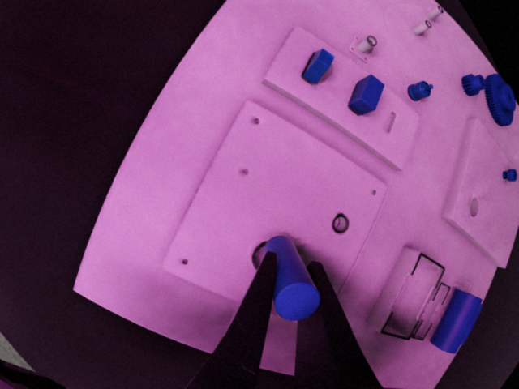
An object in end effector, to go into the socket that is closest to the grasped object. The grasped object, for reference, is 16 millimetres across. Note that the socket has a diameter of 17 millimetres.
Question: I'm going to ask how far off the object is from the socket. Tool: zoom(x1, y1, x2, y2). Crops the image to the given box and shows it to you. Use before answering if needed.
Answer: zoom(210, 180, 360, 330)
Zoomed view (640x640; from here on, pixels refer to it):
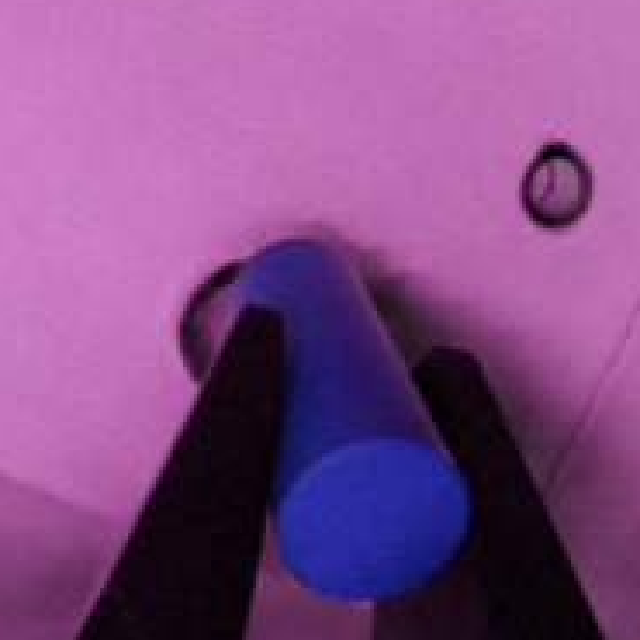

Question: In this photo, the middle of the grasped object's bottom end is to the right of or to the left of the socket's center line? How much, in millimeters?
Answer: 0.4 mm left

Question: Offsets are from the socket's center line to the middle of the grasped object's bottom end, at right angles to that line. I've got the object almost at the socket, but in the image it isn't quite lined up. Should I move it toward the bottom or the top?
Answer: bottom

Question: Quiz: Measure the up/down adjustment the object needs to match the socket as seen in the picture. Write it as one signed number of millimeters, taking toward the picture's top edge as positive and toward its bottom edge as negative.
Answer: -10.2 mm

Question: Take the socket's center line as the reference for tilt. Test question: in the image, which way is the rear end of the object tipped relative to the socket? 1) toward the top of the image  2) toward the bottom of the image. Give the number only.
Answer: 2

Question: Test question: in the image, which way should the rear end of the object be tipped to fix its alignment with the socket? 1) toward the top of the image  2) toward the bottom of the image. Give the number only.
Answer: 1

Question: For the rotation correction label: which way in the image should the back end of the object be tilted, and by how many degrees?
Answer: Right, 8°

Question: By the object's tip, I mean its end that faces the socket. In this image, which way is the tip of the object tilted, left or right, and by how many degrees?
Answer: Right, 8 degrees

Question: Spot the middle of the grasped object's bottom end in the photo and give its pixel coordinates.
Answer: (294, 299)

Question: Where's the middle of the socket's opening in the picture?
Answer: (256, 335)

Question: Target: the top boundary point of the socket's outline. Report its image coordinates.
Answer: (256, 274)

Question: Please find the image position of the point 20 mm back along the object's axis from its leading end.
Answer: (320, 371)

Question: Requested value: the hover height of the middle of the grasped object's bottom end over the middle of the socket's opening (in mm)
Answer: 20.2

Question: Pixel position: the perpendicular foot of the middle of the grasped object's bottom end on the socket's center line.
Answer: (296, 379)
